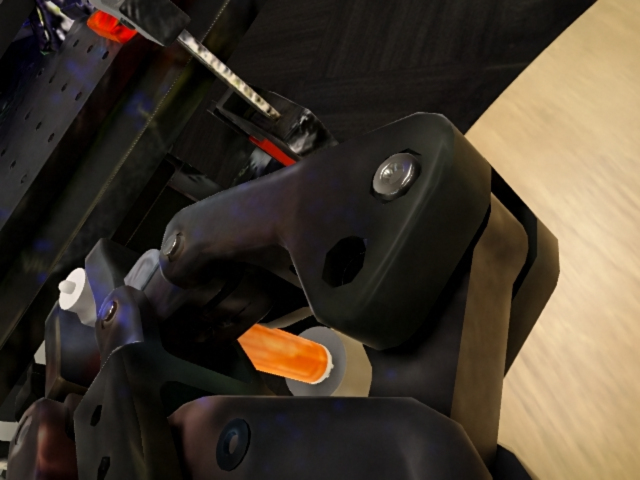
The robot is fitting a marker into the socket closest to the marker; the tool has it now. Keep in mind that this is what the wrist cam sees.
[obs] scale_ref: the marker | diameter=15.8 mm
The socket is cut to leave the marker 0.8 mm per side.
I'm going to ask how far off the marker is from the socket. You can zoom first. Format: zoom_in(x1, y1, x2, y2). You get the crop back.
zoom_in(230, 290, 380, 440)
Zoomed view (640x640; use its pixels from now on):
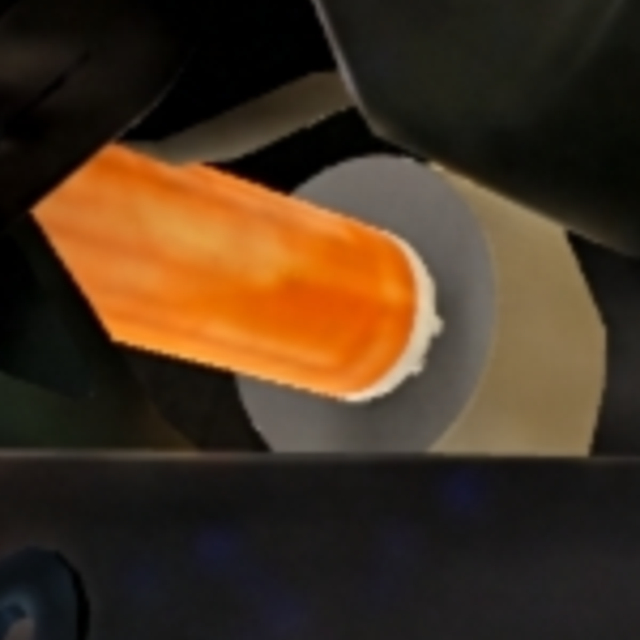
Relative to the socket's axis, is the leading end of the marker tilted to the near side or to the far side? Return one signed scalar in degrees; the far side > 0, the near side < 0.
-2
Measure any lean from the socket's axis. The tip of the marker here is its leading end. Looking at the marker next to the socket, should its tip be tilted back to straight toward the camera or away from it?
Its tip should be tilted back away from the camera.
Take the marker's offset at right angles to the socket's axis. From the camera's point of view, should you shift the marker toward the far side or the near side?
The far side
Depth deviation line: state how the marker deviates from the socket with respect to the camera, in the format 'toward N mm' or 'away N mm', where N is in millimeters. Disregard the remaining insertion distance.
toward 5 mm
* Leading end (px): [393, 323]
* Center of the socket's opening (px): [358, 313]
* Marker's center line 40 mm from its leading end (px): [116, 237]
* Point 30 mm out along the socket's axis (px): [168, 254]
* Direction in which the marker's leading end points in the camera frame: [0.58, 0.37, 0.73]
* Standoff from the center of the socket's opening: 2 mm
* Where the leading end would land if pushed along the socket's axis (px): [402, 326]
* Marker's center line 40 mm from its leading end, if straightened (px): [127, 239]
